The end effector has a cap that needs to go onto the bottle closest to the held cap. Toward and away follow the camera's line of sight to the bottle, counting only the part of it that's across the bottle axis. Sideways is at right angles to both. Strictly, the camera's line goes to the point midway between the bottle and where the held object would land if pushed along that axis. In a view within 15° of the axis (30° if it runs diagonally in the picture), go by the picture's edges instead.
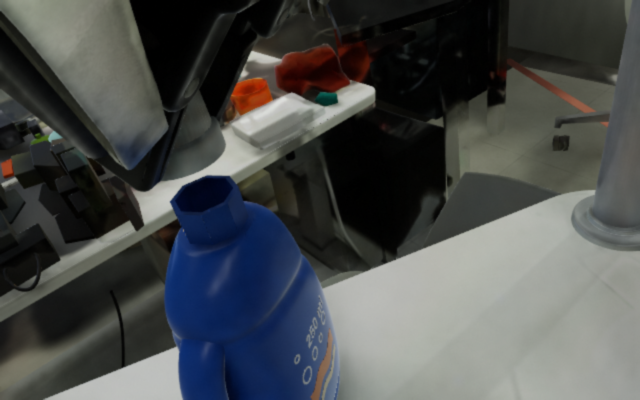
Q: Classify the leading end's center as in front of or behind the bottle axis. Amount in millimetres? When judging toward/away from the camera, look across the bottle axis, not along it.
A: Behind, 4.8 mm
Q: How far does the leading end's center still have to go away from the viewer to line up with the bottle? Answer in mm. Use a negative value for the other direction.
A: -4.8
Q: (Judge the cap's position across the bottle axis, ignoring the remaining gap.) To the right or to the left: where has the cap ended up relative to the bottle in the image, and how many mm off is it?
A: To the left, 1.7 mm
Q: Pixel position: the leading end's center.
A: (182, 157)
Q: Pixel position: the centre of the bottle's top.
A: (203, 194)
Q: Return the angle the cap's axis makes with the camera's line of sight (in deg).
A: 63°
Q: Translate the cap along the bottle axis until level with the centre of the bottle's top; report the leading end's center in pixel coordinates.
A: (195, 188)
